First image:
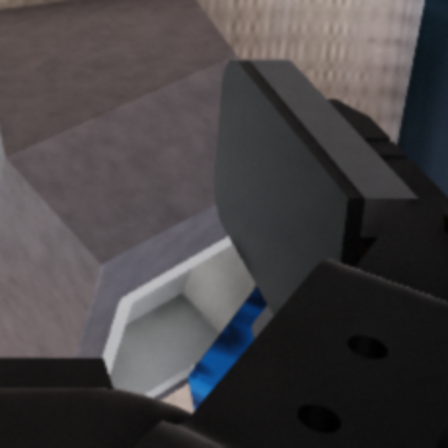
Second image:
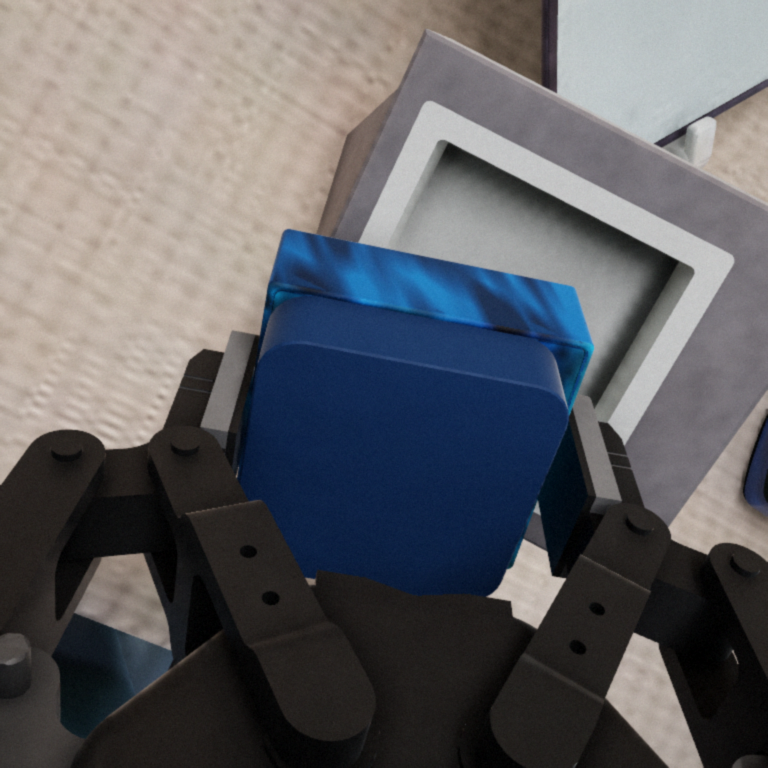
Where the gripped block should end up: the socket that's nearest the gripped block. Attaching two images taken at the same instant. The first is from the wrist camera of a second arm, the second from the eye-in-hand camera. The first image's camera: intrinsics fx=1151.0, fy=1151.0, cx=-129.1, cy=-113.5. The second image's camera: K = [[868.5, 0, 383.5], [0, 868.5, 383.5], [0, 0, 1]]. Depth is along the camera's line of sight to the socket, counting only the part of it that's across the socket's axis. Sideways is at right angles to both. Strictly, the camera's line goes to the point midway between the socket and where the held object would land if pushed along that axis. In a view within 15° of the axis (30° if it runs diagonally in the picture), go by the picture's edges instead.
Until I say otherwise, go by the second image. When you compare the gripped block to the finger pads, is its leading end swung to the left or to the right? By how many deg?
0°
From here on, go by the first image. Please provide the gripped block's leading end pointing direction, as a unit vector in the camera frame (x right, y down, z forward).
[-0.66, -0.21, 0.72]
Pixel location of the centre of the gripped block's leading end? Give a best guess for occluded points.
(251, 367)
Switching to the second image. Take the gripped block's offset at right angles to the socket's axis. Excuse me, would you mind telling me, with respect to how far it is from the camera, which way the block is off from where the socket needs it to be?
Too far from the camera
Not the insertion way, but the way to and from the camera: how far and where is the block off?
16 mm too far from the camera
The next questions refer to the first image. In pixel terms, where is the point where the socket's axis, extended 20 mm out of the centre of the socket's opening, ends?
(232, 368)
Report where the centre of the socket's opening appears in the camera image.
(188, 320)
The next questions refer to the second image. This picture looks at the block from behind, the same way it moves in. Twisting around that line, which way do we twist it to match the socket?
Clockwise.
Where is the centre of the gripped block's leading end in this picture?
(404, 378)
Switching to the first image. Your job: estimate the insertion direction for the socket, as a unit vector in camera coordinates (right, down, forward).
[-0.52, -0.51, 0.68]
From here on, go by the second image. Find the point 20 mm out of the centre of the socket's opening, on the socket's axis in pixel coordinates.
(497, 350)
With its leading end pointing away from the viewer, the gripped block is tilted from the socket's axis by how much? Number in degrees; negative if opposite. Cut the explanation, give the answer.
-12
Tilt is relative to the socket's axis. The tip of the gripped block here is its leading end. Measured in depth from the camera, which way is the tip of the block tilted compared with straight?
Toward the camera
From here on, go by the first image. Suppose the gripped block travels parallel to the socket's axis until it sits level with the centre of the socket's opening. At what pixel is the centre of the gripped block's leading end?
(213, 327)
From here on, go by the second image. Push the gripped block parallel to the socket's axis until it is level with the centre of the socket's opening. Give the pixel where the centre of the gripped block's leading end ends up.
(417, 357)
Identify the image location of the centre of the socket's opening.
(504, 328)
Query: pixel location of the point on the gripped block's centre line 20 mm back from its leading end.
(404, 430)
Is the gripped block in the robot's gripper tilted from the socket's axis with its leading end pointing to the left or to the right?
Left
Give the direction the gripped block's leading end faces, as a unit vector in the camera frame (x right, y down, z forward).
[0.02, -0.57, 0.82]
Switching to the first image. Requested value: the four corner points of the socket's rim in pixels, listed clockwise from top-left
(134, 297), (285, 214), (232, 340), (92, 426)
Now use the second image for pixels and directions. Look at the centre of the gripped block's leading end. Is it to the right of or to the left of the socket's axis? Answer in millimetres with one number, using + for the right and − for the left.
-17
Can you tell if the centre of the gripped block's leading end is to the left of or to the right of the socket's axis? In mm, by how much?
17 mm left
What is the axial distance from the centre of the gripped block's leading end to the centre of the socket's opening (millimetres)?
18
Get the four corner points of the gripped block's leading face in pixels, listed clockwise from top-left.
(283, 224), (589, 288), (502, 501), (245, 455)
